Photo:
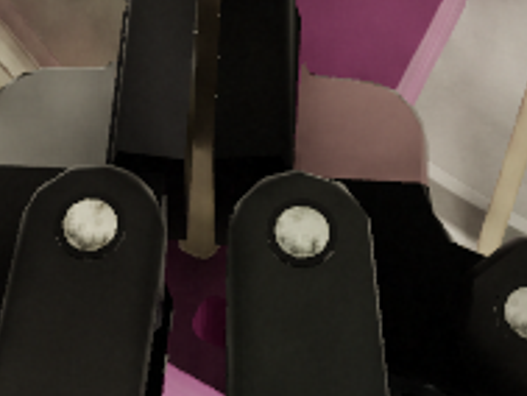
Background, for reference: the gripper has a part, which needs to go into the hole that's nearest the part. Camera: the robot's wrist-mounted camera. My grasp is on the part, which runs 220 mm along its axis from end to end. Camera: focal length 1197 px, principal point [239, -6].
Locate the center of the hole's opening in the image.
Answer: [218, 321]
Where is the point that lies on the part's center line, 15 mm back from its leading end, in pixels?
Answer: [204, 153]
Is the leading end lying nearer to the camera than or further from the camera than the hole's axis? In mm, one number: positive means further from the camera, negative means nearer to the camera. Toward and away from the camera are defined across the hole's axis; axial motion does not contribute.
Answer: 8.6
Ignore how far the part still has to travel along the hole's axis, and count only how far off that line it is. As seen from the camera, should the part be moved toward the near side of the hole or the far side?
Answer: near
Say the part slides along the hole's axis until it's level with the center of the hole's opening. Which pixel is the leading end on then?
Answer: [200, 247]
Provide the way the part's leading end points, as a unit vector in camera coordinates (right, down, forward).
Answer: [-0.05, 0.78, 0.62]
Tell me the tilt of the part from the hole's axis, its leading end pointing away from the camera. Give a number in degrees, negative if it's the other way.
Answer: -20
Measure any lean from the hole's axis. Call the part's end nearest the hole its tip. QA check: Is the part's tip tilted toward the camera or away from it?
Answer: The tip is tilted 20° toward the camera.
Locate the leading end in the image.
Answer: [200, 243]
